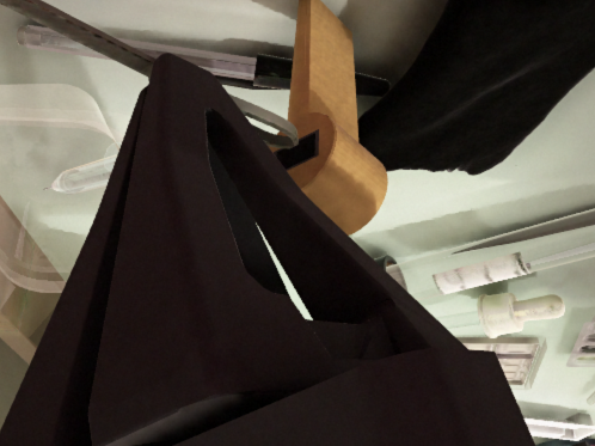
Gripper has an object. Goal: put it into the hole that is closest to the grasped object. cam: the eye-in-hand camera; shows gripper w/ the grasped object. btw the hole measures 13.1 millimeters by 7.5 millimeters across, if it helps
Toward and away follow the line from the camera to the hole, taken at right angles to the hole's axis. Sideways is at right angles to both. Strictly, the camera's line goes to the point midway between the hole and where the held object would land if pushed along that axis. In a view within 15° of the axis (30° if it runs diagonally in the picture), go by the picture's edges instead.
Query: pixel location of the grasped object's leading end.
(293, 141)

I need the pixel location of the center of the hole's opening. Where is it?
(295, 153)

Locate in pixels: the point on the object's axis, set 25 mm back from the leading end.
(221, 105)

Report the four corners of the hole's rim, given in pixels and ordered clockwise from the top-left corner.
(276, 152), (315, 132), (314, 155), (275, 174)

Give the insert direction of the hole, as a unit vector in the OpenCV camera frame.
[0.67, 0.50, 0.54]

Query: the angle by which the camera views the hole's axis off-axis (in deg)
54.7

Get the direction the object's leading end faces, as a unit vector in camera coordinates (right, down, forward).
[0.69, 0.31, 0.66]

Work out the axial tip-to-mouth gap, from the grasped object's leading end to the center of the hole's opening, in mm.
4.5

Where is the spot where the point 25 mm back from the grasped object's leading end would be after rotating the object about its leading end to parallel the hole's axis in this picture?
(223, 84)

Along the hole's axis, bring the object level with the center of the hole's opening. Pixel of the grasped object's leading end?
(304, 150)

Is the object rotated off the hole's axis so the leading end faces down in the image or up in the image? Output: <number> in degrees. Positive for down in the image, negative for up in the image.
-8.9

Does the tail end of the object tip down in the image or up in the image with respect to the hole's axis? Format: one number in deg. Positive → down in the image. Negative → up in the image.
8.9

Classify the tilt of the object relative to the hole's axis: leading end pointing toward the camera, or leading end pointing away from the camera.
Away

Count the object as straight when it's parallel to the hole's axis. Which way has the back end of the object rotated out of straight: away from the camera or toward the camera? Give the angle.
Toward the camera, 9.7°

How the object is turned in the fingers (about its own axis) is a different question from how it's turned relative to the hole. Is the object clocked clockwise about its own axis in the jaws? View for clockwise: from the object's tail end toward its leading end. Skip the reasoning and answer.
Yes

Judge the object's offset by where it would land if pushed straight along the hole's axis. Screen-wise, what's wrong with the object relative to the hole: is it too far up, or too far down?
It's too far up on the screen.

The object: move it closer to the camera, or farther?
Farther

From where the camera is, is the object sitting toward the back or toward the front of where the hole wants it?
front

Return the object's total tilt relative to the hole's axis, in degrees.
13.2
